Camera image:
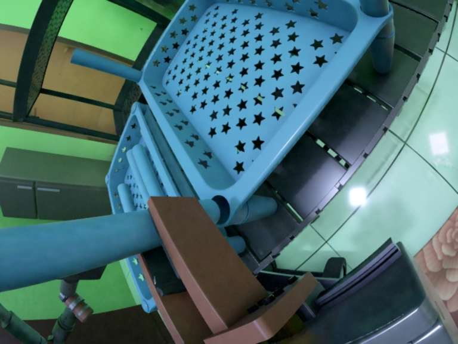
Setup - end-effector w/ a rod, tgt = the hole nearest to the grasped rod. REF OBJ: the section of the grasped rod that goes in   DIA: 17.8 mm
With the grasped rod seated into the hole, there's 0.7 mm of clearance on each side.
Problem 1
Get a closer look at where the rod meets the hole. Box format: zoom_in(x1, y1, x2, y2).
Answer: zoom_in(110, 140, 270, 300)
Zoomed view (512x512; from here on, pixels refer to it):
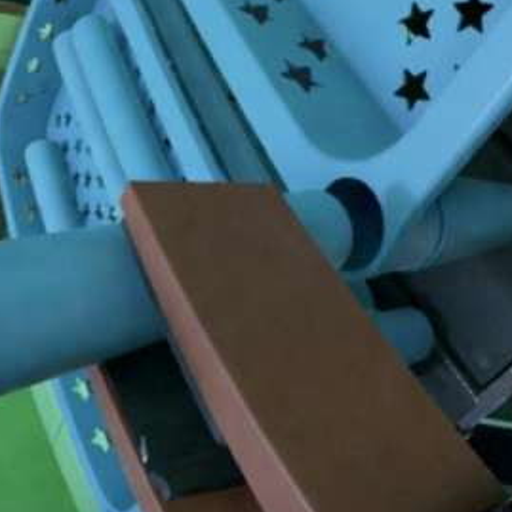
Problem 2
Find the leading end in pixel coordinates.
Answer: x=320, y=230
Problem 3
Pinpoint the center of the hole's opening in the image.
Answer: x=346, y=224
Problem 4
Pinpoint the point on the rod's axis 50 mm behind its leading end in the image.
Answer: x=115, y=288
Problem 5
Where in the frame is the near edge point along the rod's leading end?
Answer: x=355, y=227
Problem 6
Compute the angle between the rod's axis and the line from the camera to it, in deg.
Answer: 40.3°
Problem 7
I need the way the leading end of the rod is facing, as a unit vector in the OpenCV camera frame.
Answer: [0.54, -0.03, 0.84]
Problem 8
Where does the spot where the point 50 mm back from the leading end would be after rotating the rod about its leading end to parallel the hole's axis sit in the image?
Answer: x=92, y=239
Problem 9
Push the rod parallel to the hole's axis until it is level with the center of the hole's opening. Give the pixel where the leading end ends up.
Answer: x=333, y=229
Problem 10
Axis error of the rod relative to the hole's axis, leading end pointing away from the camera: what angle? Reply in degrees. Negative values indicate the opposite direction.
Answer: 6.5
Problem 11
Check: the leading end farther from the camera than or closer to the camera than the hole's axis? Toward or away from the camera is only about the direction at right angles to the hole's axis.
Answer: farther
